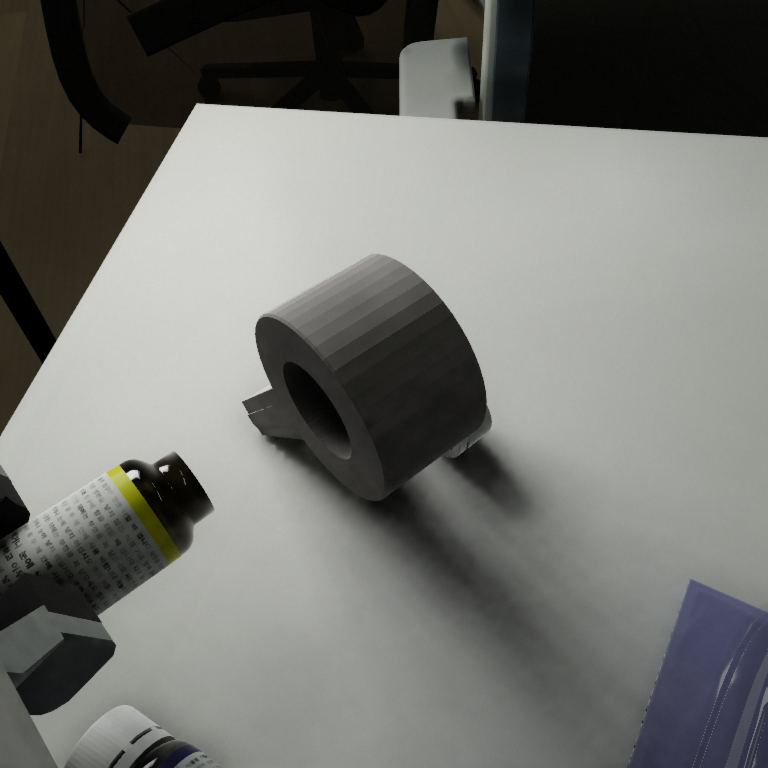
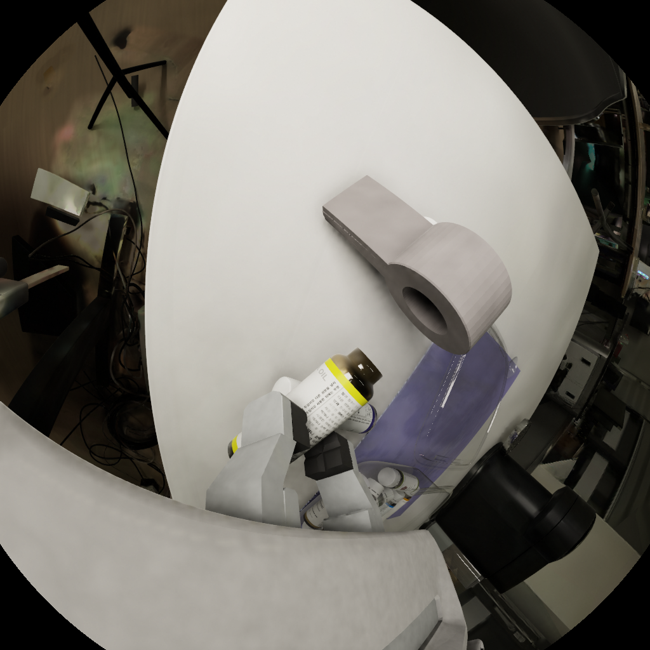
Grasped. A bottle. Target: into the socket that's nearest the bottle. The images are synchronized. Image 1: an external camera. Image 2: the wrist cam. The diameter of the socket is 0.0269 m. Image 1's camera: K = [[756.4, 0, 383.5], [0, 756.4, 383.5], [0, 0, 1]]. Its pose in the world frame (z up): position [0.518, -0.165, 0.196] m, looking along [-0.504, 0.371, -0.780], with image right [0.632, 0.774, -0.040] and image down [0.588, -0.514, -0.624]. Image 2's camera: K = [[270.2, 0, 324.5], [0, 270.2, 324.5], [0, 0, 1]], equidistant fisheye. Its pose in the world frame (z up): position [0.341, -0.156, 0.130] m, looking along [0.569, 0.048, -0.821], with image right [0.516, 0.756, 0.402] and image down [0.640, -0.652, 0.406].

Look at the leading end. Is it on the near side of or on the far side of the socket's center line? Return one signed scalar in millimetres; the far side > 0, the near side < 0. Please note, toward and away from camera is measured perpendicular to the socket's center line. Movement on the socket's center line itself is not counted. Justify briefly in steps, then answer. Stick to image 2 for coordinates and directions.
Image 2: leading end at (369, 361), socket at (424, 311)
Image 1: leading end at (193, 481), socket at (316, 411)
Let g be the gap along the axis, d the offset away from image 2's camera, and s the offset downward in image 2
s ≈ 0.0 mm
In image 2 it looks 29.5 mm out along the axis: 0.94 g + 0.35 d = 29.5
In image 1 it looks -1.9 mm across the axis (down is positive): 0.99 d + 0.16 s = -1.9
Solving: g = 32.1 mm, d = -1.9 mm
=> -1.9
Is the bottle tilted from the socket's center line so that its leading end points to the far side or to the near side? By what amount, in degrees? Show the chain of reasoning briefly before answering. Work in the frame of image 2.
Leading end at (369, 361)
30 mm back along its center line: (313, 409)
If it were straight, that would be at (313, 409)
The difference has a component of 0.3 px to the far side
At about 0.46 px/mm, that's 0.3 / 0.46 = 0.7 mm
Its tail end leans asin(0.7 / 30) = 1° that way, so its leading end points to the near side
=> 1° to the near side
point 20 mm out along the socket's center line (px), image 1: (244, 457)
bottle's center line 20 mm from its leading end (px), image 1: (111, 536)
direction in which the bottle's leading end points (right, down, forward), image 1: [0.76, -0.53, 0.37]
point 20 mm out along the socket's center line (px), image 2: (391, 342)
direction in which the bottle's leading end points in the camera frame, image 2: [0.76, -0.65, 0.03]
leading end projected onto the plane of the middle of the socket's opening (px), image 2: (425, 310)
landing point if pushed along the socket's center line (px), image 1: (312, 404)
